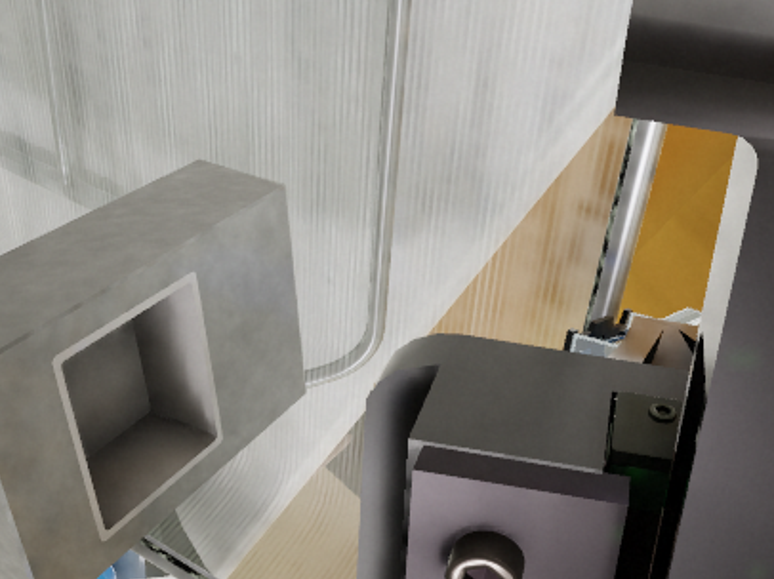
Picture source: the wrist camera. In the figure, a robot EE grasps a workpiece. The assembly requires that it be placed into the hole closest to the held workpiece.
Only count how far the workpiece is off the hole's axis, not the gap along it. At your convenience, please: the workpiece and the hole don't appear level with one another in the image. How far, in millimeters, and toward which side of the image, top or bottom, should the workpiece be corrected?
Toward the bottom, 30.2 mm

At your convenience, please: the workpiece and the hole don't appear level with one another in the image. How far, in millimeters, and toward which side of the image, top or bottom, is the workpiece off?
Toward the top, 30.2 mm

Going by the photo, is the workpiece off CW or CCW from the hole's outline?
It's off 21° CW.

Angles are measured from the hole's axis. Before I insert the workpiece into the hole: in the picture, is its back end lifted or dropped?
Dropped

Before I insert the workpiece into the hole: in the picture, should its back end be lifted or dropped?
Lifted

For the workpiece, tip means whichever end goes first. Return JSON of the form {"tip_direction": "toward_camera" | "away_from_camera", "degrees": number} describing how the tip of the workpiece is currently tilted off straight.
{"tip_direction": "away_from_camera", "degrees": 4}

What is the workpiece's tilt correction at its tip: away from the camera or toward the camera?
The tip needs 4° toward the camera.

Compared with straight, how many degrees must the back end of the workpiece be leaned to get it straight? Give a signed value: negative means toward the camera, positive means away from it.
+4°

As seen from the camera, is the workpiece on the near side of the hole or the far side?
far

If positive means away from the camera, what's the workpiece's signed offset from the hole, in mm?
+2.4 mm

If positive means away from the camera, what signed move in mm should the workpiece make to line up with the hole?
-2.4 mm
